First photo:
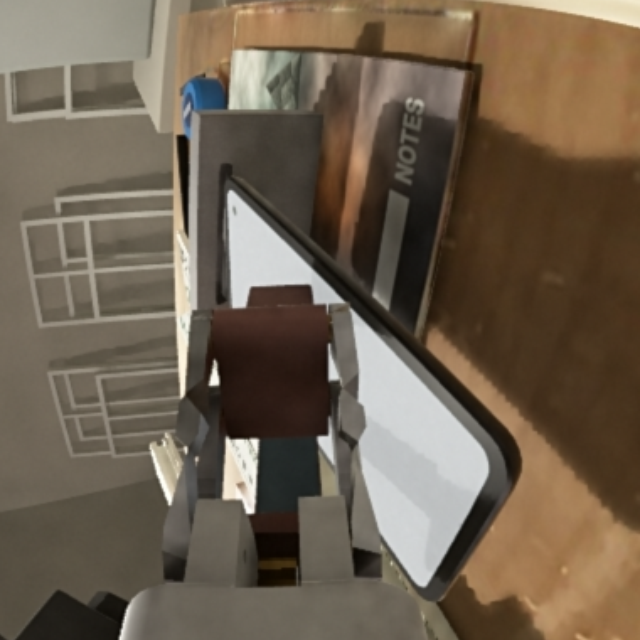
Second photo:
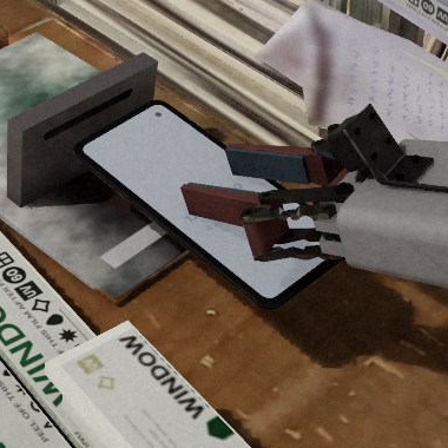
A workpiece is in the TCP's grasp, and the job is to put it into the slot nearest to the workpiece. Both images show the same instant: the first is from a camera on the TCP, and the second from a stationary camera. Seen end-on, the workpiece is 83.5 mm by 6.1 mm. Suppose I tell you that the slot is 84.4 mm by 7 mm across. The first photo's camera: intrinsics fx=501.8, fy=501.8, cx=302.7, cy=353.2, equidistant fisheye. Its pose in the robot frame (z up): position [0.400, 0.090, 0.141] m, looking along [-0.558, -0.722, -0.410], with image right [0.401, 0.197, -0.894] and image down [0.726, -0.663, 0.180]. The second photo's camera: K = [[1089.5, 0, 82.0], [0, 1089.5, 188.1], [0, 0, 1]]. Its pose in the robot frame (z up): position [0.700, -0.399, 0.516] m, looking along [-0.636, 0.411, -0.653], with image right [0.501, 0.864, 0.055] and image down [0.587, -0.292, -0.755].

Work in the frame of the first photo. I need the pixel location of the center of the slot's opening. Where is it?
(223, 237)
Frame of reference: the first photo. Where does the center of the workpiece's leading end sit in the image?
(231, 248)
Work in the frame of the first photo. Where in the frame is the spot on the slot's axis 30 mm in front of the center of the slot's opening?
(241, 260)
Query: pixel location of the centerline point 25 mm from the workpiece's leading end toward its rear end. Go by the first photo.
(249, 270)
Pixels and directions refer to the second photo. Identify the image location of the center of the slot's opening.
(89, 113)
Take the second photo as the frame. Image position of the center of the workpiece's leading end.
(113, 123)
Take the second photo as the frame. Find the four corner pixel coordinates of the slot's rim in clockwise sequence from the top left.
(44, 133), (132, 87), (131, 95), (43, 141)
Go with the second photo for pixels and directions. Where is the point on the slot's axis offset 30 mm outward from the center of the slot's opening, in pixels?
(119, 134)
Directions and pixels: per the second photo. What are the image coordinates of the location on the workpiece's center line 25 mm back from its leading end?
(138, 142)
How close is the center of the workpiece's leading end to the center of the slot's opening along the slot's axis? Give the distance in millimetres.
20.7 mm
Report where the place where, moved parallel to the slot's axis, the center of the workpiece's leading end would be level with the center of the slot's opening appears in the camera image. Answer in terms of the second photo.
(92, 109)
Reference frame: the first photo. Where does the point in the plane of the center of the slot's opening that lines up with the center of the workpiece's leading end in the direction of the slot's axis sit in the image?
(219, 233)
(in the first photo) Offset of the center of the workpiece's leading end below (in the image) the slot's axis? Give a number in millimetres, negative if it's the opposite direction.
-3.3
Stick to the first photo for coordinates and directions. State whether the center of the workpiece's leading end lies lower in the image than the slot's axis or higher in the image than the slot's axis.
higher
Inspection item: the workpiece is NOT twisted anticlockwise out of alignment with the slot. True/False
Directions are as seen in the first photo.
False
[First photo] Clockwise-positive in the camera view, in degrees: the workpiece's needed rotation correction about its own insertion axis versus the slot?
5.1°
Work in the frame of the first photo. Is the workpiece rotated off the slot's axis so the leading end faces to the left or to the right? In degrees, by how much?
1.1° left
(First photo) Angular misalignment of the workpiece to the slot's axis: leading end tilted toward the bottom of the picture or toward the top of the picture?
up
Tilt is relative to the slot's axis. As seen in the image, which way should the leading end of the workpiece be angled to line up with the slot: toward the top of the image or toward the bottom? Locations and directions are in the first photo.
bottom
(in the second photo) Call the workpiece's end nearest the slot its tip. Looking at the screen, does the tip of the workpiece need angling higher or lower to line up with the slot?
Lower
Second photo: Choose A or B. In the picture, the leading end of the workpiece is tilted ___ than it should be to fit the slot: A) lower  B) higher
B
